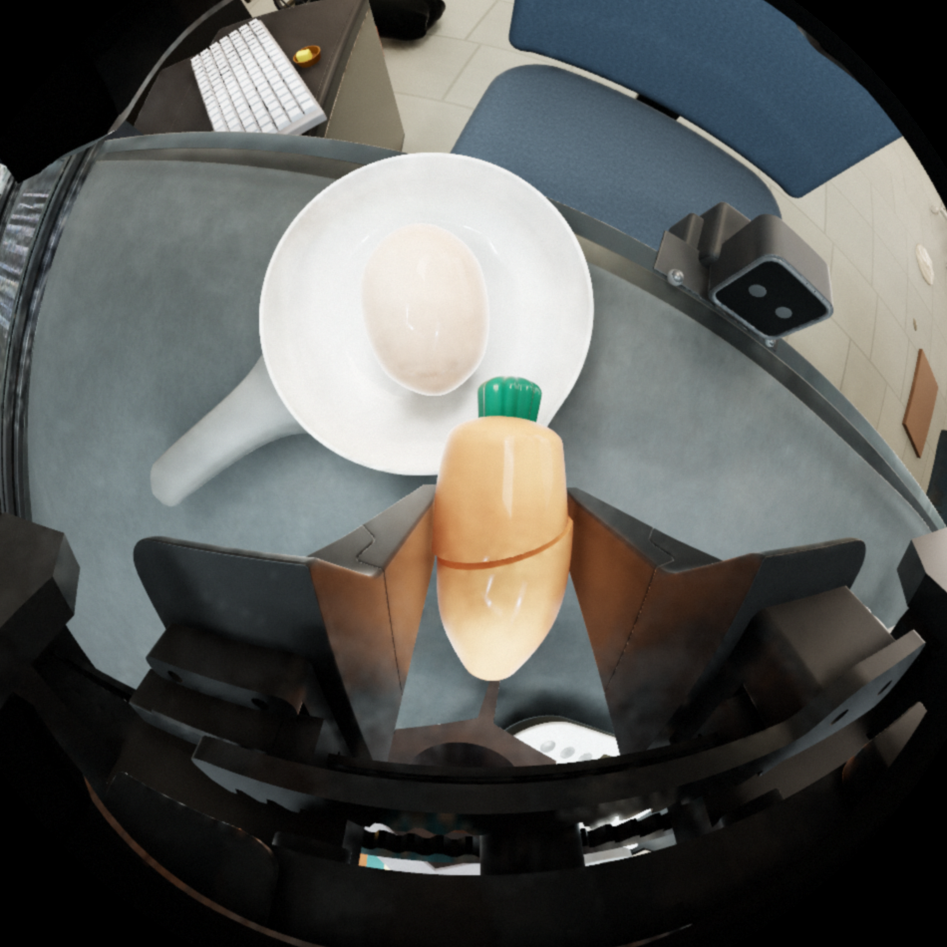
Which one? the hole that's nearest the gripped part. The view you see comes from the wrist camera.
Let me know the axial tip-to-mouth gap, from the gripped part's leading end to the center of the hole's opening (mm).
34.4

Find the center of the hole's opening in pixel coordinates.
[463, 784]

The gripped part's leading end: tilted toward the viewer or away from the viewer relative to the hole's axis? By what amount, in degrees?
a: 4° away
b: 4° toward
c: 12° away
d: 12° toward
d

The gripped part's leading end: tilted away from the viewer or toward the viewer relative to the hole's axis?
Toward

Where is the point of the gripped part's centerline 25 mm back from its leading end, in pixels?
[497, 599]

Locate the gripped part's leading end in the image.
[489, 677]

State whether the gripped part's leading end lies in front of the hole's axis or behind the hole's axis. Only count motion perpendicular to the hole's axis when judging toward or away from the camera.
Behind

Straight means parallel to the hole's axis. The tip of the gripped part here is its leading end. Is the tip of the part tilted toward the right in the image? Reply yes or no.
yes

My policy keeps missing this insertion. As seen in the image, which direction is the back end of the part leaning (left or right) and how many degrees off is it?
Left, 2 degrees

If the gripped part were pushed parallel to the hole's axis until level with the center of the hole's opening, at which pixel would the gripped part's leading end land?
[477, 745]

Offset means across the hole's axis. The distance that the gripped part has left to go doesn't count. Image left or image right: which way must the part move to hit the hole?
Image left

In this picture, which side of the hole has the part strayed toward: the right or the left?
It has strayed toward the right.

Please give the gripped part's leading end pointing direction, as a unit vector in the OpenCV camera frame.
[-0.07, 1.00, -0.04]

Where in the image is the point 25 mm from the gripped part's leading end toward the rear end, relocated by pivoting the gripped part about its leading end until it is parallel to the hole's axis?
[499, 607]
